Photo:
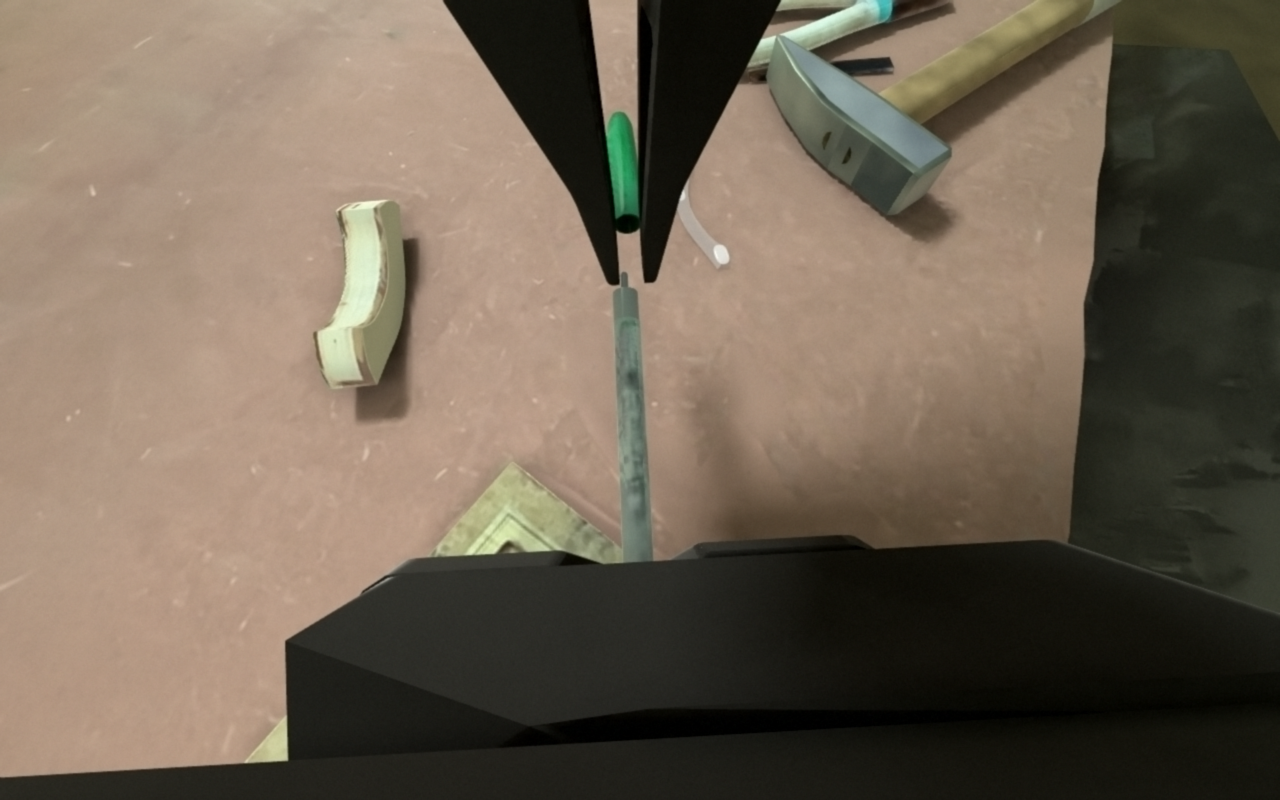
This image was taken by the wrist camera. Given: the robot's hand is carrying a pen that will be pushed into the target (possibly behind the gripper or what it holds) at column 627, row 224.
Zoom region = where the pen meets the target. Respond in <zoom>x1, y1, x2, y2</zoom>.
<zoom>490, 140, 720, 370</zoom>
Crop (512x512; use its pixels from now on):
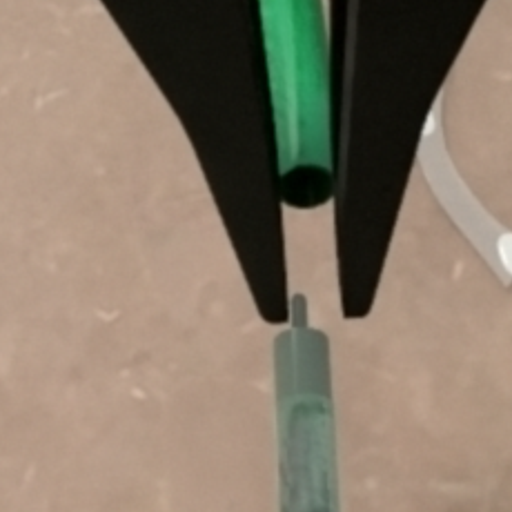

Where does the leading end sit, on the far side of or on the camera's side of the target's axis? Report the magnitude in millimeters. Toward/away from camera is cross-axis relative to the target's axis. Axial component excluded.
Camera's side, 1 mm

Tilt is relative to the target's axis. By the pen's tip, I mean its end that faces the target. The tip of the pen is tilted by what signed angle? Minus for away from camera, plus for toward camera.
+4°

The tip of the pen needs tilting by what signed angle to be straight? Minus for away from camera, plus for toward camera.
-4°

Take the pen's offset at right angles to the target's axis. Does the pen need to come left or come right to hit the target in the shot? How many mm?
Right, 2 mm

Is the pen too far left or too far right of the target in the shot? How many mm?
Left, 2 mm

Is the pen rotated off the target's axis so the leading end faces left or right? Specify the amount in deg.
Right, 1°
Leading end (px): x=298, y=294
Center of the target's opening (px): x=305, y=187
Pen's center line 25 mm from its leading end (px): x=307, y=469
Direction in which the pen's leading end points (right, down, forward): [-0.05, -0.95, 0.32]
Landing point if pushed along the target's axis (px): x=290, y=184
